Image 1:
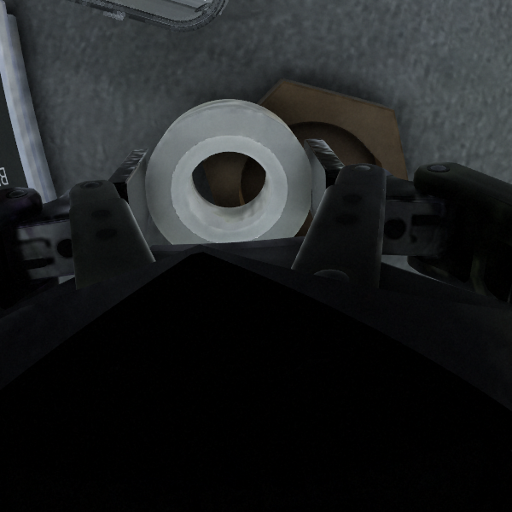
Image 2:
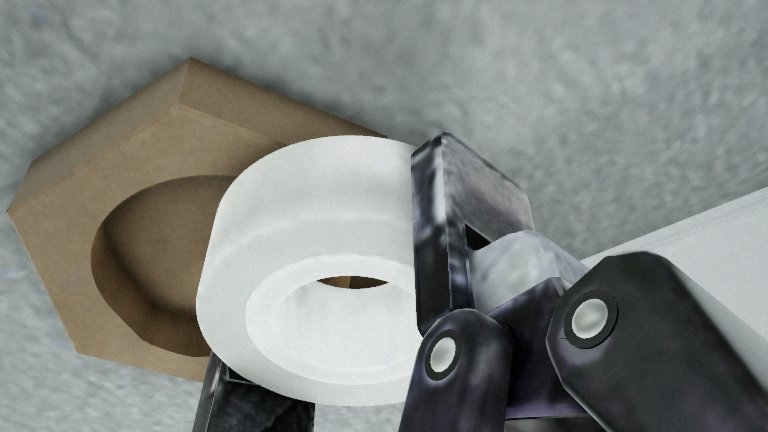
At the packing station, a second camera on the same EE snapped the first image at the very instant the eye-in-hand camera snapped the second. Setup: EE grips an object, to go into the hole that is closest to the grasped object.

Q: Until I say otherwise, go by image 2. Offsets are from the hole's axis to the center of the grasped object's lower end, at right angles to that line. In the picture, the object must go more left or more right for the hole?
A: More left
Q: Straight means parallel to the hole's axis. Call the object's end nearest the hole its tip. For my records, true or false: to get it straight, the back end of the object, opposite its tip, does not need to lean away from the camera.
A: True
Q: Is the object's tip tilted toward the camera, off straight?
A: Yes.
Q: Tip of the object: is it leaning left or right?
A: Right.
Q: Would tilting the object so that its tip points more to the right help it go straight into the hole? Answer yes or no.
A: no
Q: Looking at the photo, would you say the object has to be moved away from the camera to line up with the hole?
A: Yes
